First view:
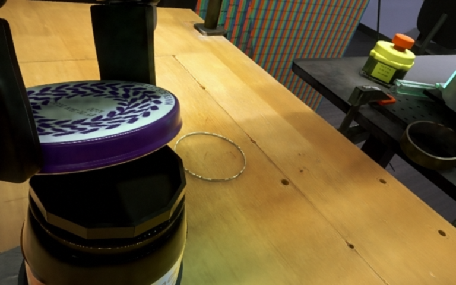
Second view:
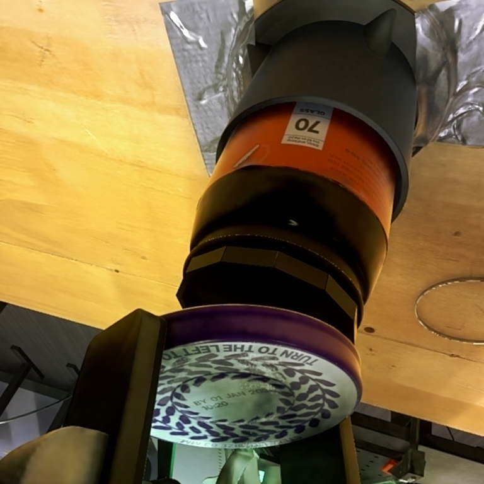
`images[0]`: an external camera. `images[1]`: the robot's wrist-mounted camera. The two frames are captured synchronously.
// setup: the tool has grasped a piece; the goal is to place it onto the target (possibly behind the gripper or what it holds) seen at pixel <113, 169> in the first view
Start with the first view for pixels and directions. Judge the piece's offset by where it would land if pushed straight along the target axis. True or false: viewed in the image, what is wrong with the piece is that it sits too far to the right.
False
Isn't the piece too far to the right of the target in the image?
No
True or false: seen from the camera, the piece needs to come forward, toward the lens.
False
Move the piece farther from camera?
Yes
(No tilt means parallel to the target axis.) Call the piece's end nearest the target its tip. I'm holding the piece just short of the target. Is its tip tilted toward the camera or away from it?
Toward the camera.
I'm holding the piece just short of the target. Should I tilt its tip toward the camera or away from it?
Away from the camera.
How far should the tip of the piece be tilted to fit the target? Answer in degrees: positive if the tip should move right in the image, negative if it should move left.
-8°
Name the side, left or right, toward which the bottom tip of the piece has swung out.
right
